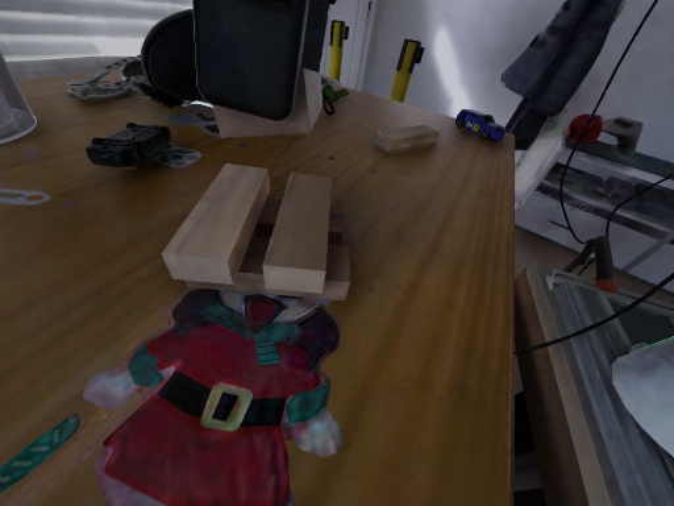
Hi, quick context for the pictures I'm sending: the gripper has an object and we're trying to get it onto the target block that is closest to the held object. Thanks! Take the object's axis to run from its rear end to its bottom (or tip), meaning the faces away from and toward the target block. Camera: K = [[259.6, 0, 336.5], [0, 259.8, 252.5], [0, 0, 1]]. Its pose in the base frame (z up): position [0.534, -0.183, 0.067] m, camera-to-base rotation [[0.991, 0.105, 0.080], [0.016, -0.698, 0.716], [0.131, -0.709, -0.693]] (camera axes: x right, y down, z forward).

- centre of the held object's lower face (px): (287, 118)
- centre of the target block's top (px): (304, 211)
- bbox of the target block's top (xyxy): [261, 171, 332, 272]
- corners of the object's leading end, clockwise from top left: (220, 138), (275, 110), (323, 107), (310, 133)
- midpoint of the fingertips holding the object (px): (274, 122)
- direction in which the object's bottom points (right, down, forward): [0.05, 0.83, 0.56]
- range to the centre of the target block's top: 13.0 cm
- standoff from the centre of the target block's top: 40.1 mm
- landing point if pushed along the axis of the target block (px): (287, 204)
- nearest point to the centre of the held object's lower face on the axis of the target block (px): (309, 125)

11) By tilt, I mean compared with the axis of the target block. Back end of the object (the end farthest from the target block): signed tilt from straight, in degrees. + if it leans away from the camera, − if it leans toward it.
12°

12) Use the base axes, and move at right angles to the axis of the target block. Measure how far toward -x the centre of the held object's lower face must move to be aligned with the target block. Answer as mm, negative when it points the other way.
-9.0

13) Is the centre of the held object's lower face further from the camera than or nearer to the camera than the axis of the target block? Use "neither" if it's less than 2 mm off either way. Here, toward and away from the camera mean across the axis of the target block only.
further

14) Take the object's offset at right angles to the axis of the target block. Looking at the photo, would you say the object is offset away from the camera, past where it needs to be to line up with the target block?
Yes

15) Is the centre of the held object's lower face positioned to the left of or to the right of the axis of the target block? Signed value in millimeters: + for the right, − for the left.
-8.5

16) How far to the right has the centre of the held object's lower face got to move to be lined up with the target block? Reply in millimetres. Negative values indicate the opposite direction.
8.5

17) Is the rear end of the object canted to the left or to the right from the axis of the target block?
left

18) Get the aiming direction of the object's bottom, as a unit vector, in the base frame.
[0.18, -0.18, -0.97]

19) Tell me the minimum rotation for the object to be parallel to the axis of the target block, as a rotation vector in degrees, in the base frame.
[10, 11, 0]

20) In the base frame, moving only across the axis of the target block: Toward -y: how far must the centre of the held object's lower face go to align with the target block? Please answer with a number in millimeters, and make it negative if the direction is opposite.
4.3
